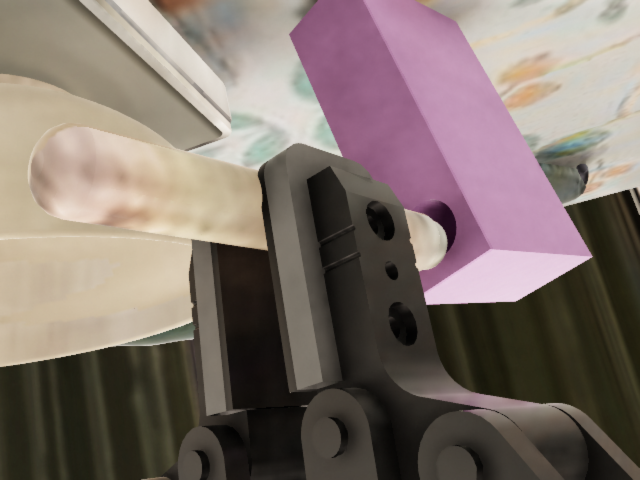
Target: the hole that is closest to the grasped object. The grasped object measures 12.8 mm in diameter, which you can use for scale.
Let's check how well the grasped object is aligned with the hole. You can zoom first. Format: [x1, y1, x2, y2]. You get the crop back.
[380, 160, 520, 300]
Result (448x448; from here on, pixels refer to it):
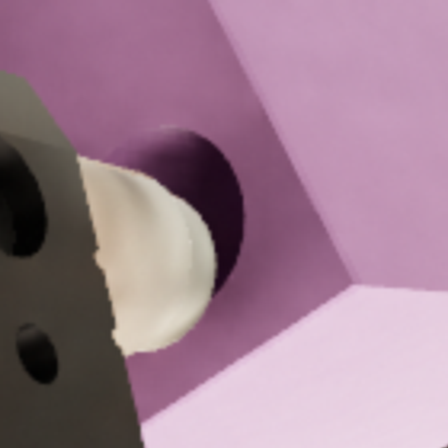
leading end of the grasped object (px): x=155, y=273
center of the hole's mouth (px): x=161, y=222
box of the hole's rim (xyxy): [84, 126, 244, 319]
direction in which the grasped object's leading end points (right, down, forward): [0.69, 0.12, 0.72]
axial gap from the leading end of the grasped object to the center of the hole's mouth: 2.2 mm
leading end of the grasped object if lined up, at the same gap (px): x=143, y=221
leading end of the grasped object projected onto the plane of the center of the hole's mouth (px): x=173, y=274
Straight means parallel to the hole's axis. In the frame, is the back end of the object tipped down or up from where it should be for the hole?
up
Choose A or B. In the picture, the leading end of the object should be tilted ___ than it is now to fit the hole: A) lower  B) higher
B
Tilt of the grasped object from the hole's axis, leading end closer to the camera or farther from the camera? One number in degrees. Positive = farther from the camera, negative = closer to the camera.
0.4
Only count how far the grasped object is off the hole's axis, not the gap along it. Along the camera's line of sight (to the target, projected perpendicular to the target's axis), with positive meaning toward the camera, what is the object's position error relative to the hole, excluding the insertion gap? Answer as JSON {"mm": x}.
{"mm": 1.4}
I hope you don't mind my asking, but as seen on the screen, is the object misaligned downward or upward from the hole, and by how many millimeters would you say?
Downward, 3.5 mm
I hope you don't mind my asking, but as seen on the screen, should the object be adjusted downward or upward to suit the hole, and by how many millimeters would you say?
Upward, 3.5 mm
